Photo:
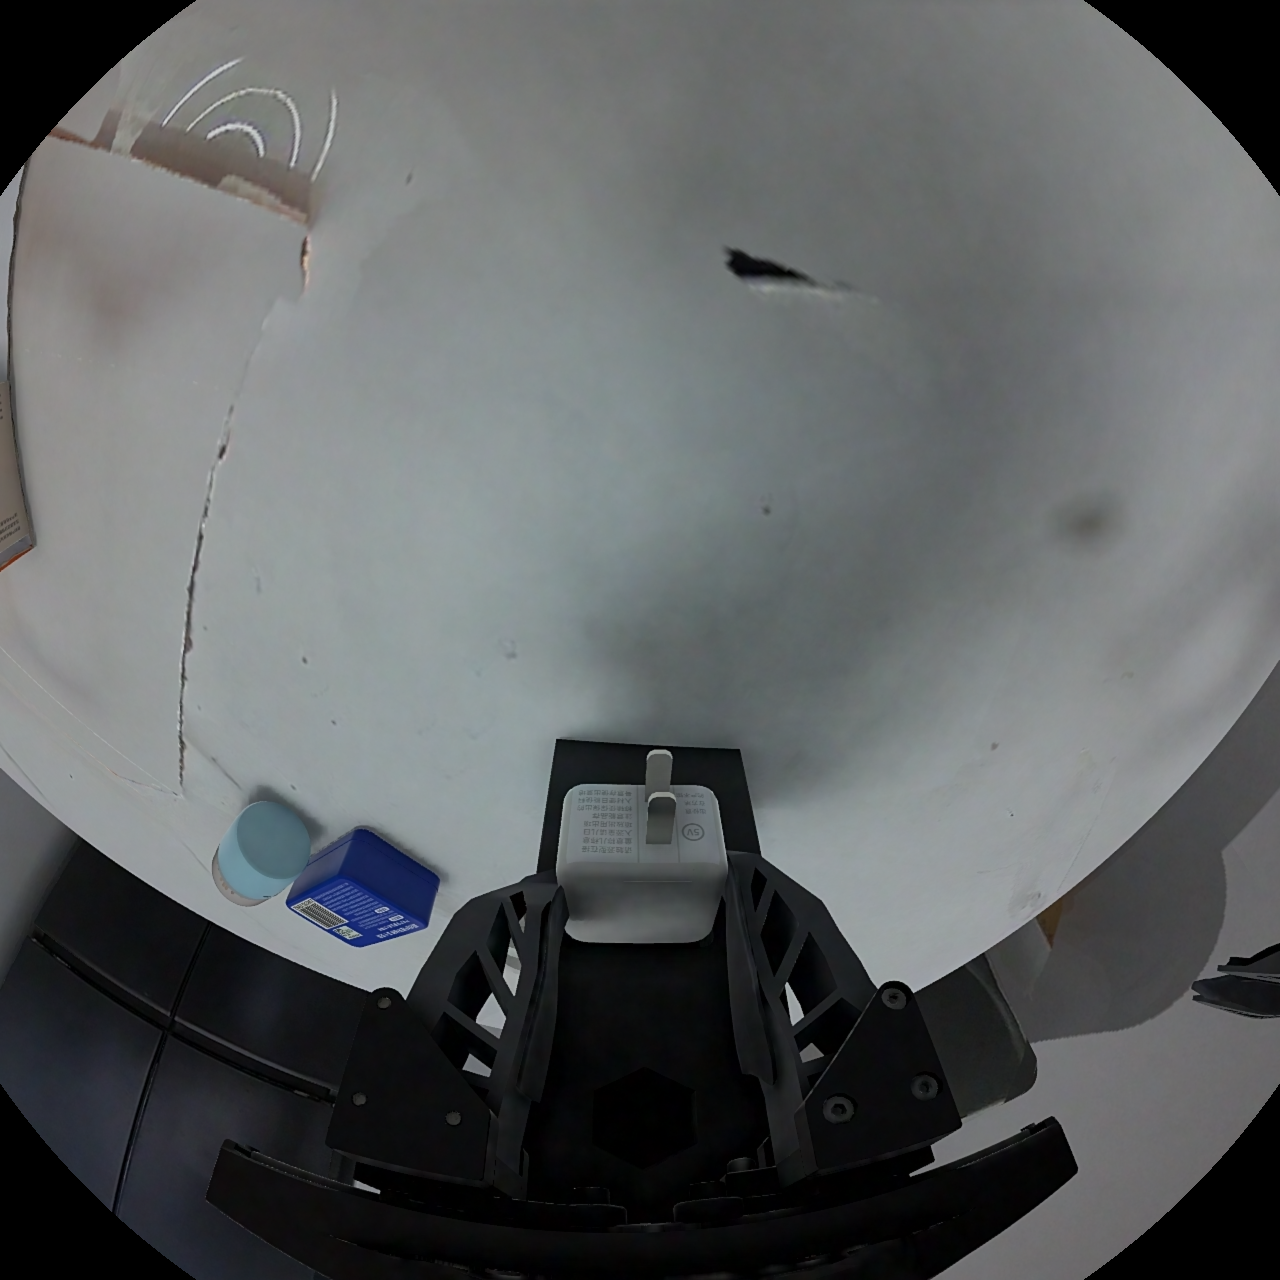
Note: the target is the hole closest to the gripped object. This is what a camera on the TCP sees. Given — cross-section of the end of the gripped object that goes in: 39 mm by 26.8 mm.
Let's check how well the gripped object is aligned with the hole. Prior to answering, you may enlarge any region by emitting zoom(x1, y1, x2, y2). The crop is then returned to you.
zoom(500, 770, 800, 1070)
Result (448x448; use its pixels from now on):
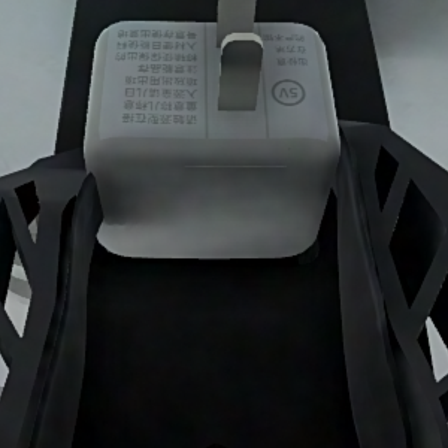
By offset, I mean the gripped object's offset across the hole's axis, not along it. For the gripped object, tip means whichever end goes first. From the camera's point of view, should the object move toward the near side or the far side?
Toward the far side.
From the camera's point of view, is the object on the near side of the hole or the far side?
The near side.
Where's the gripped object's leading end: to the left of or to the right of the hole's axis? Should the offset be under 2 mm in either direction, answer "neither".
neither
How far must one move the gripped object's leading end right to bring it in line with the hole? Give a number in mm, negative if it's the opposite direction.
1
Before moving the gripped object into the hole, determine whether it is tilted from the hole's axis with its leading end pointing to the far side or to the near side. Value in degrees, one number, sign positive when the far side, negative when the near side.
-1
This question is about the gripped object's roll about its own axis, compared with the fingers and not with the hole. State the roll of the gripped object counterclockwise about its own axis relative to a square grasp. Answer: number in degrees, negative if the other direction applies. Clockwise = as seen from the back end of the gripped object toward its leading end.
-1
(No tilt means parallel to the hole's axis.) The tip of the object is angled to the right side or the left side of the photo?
It is angled to the right side.
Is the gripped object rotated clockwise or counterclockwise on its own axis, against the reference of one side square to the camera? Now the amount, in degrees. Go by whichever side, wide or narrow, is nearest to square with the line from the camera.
counterclockwise, 4°
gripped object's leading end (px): (205, 203)
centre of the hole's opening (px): (212, 200)
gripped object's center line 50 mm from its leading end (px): (216, 26)
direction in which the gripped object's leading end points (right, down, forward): [-0.04, 0.86, 0.51]
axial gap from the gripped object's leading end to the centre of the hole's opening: 4 mm
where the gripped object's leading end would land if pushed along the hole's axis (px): (203, 213)
